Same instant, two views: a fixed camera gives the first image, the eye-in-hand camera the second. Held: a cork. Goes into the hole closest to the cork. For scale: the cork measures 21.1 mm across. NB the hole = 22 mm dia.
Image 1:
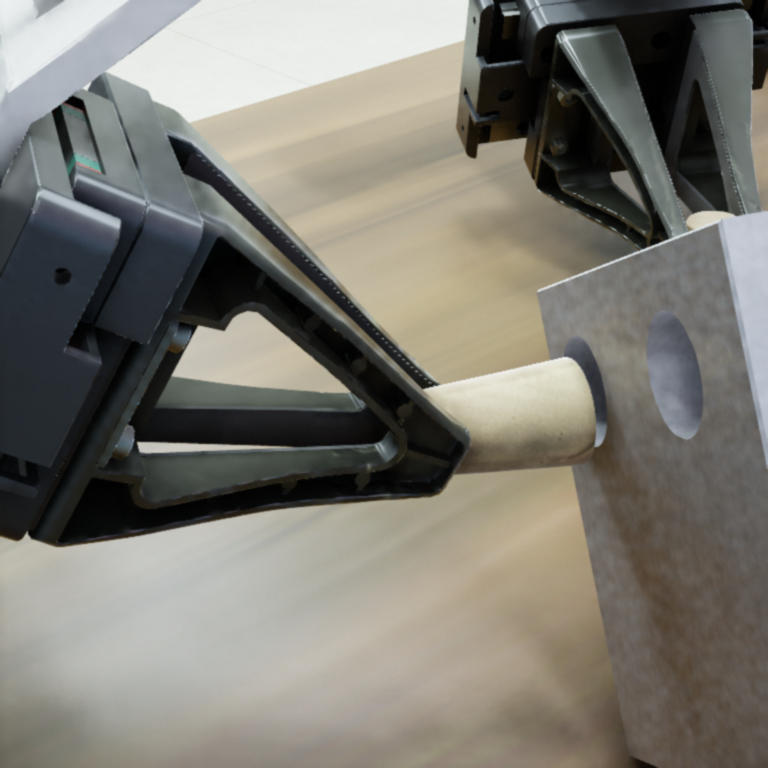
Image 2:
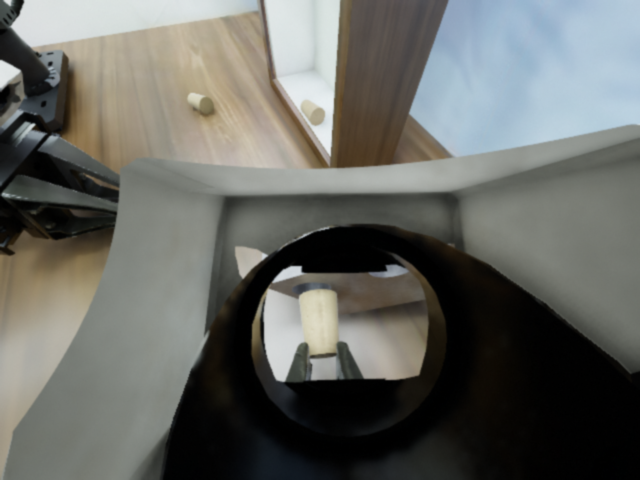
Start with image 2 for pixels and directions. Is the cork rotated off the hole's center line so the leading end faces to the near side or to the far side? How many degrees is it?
Far side, 4°
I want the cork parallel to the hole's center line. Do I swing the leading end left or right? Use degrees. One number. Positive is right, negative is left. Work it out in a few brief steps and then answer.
Leading end at (317,296)
30 mm back along its center line: (322,355)
If it were straight, that would be at (321,355)
The difference has a component of 1.2 px right
At about 2.04 px/mm, that's 1.2 / 2.04 = 0.6 mm
Its rear end leans asin(0.6 / 30) = 1° that way, so its leading end points left
Answer: +1
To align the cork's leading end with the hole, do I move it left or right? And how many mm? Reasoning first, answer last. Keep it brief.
Leading end at (317,296), hole at (311,289)
Gap along the axis ≈ 3.5 mm
Pushed straight in, it lands at (317,289)
Its miss has a component of 6.0 px right
Scale that way ≈ 1.79 px/mm
Offset = 6.0 / 1.79 = 3.4 mm
Answer: Left, 3.4 mm
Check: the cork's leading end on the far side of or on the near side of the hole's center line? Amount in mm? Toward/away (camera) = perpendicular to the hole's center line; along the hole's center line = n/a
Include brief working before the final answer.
Image 2: leading end at (317,296), hole at (311,289)
Image 1: leading end at (574,410), hole at (584,391)
Let g be the gap along the axis, d the offset away from image 2's camera, and s the offset to the right in image 2
s ≈ 3.4 mm
In image 2 it looks 3.9 mm out along the axis: 0.95 g + 0.31 d = 3.9
In image 1 it looks 3.3 mm across the axis (down is positive): 0.86 d + 0.51 s = 3.3
Solving: g = 3.5 mm, d = 1.8 mm
Answer: Far side, 1.8 mm
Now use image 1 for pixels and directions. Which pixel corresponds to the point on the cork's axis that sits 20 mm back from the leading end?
(477,425)
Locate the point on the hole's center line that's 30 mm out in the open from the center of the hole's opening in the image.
(438,420)
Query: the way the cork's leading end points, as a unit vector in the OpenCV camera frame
[0.95, -0.14, 0.27]
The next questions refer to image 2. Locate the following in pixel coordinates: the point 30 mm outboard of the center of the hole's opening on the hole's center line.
(314,348)
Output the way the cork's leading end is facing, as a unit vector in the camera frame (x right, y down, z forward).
[-0.08, -0.84, 0.54]
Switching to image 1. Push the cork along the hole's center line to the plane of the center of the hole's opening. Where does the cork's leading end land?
(591,407)
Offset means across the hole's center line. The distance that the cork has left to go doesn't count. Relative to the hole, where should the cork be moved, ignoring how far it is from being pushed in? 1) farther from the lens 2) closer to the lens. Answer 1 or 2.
1
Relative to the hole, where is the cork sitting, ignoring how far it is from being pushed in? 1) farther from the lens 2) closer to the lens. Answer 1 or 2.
2
